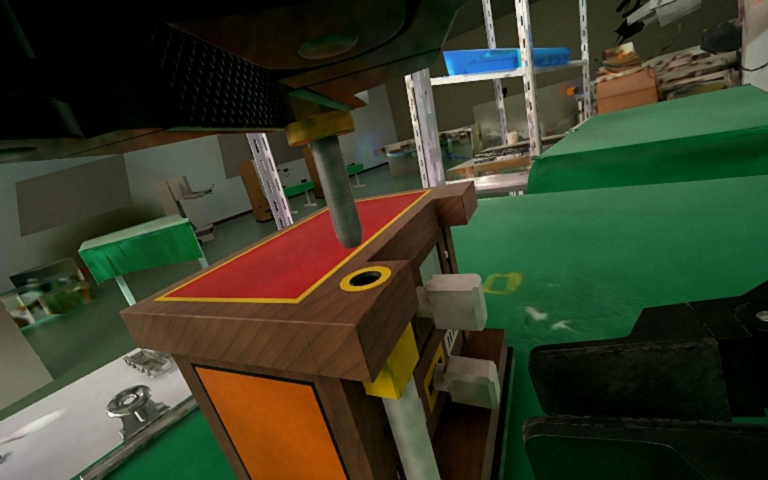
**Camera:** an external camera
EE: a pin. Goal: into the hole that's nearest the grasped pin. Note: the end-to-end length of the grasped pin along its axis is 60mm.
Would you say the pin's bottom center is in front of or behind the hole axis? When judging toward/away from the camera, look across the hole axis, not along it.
In front
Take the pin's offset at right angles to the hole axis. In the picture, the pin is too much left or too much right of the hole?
Too much left
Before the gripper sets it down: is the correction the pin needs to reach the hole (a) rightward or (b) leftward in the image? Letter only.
a
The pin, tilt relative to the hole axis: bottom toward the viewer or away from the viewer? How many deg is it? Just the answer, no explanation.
Toward, 1 degree
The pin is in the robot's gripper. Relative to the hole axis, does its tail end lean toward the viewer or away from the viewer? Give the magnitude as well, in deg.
Away, 1 degree
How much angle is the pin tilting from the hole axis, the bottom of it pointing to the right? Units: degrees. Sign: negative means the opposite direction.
0
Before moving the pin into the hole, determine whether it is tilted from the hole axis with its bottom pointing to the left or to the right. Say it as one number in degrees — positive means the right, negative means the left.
0
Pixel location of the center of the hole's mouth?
(365, 278)
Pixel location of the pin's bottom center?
(353, 245)
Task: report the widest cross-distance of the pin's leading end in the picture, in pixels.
22 px
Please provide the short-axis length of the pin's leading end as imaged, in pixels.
6 px
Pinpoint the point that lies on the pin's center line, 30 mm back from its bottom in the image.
(314, 108)
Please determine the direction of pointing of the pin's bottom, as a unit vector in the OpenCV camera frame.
[0.23, 0.93, 0.28]
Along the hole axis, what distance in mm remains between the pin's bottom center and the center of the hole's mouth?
9.8 mm
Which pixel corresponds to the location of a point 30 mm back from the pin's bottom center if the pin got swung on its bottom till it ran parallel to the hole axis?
(313, 108)
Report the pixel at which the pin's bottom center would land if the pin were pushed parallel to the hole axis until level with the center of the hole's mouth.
(364, 283)
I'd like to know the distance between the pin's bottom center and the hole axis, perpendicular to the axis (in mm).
3.2 mm
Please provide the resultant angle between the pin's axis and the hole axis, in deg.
1 degree
